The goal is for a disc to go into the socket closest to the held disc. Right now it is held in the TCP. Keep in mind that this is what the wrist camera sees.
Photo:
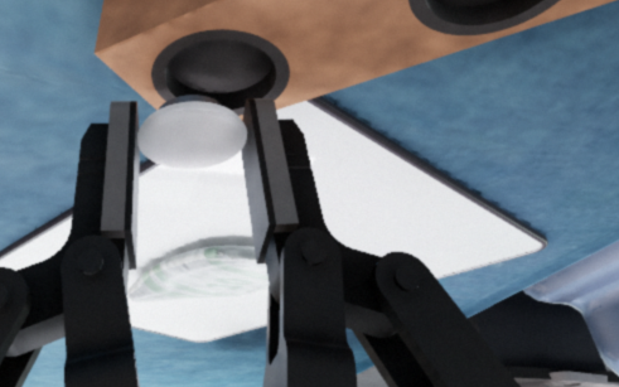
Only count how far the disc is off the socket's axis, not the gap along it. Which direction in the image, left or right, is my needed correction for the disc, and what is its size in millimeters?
Right, 8.3 mm

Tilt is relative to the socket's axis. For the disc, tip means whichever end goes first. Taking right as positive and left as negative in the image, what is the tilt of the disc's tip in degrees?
-4°

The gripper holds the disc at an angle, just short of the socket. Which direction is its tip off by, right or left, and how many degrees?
Left, 4 degrees
